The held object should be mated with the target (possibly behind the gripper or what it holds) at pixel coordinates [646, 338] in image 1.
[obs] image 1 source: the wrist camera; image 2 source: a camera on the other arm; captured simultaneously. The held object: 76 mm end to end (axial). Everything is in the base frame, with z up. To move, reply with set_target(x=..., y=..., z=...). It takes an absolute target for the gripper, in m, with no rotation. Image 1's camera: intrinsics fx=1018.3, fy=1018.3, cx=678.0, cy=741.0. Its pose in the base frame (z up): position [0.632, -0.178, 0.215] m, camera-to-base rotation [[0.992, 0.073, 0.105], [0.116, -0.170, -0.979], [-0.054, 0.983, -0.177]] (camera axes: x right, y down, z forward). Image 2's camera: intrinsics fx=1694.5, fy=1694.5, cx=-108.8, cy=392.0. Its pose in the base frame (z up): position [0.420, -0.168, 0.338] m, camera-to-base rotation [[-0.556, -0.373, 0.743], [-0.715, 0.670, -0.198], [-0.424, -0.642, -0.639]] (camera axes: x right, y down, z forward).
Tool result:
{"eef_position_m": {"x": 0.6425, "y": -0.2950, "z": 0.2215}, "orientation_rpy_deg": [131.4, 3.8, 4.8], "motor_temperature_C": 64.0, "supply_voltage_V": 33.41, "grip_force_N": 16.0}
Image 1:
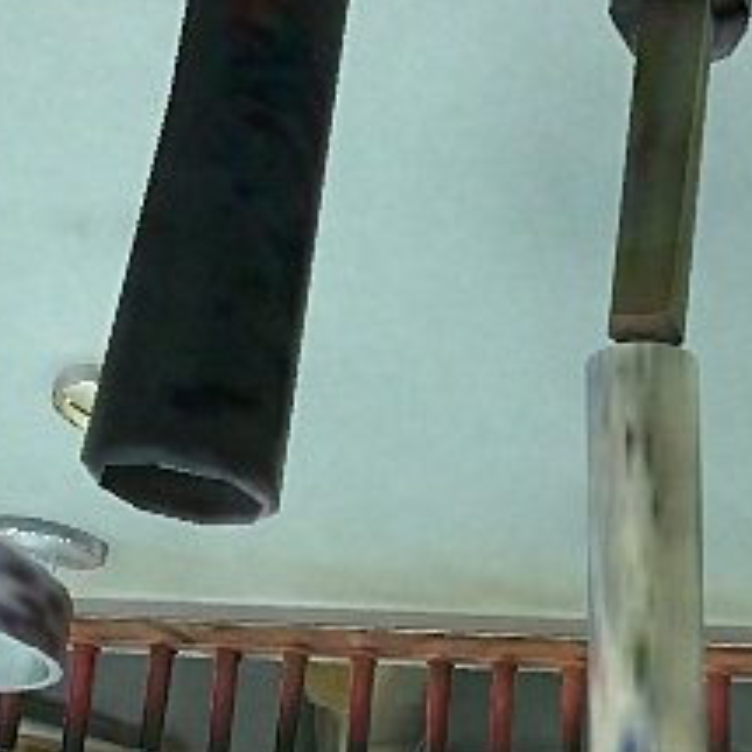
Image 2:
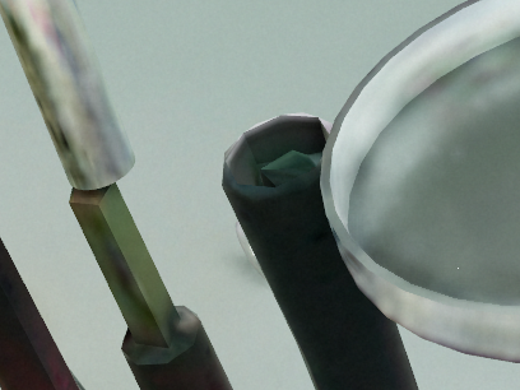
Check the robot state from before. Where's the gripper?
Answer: {"x": 0.6425, "y": -0.2950, "z": 0.2215}
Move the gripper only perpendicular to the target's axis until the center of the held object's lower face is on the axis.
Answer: set_target(x=0.6425, y=-0.2912, z=0.2215)
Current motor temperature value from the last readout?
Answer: 64.0 C
